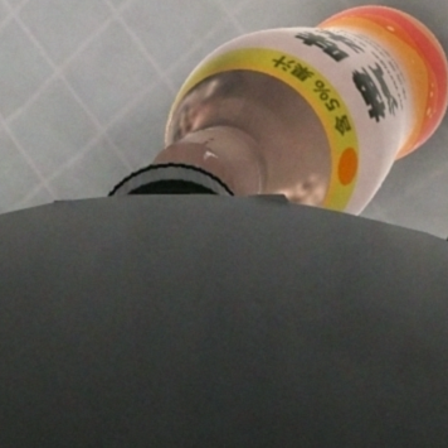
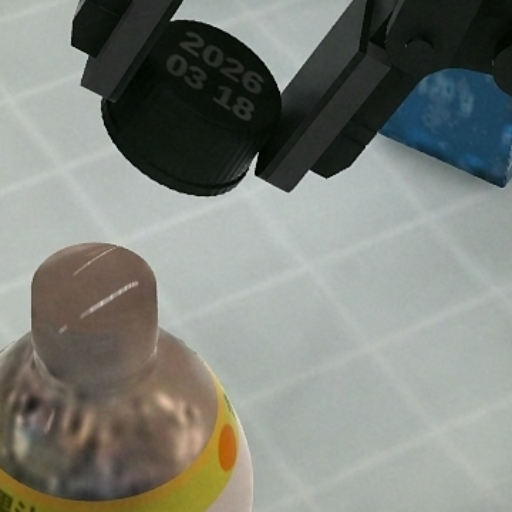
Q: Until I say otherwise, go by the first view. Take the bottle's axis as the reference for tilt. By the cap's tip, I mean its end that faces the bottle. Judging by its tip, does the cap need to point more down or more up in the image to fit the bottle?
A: up
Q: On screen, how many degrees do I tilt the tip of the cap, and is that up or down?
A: 5°, up
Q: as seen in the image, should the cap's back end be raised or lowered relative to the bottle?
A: it should be lowered.
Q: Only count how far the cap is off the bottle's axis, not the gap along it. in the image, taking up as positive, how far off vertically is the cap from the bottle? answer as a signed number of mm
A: +3.4 mm
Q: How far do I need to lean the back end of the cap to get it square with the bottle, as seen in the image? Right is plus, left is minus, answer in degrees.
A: -27°
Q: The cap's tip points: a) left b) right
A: a
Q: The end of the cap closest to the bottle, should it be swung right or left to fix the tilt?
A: It should be swung right.
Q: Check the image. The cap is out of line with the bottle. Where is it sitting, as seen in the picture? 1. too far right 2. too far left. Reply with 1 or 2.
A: 1
